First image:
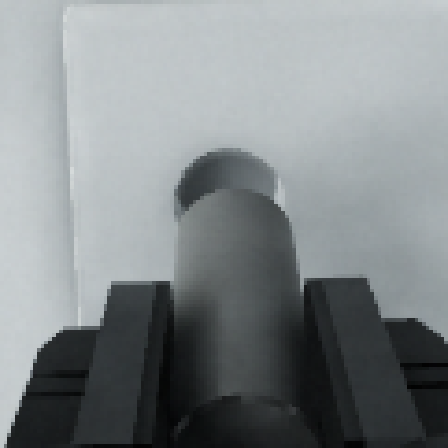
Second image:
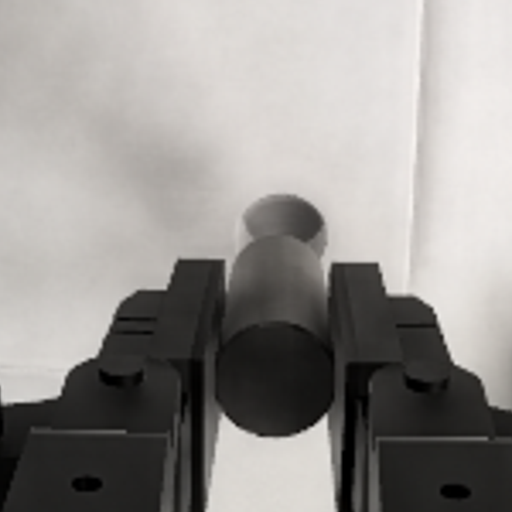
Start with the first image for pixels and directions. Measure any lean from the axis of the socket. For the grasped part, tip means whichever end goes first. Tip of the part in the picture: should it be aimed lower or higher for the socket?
lower
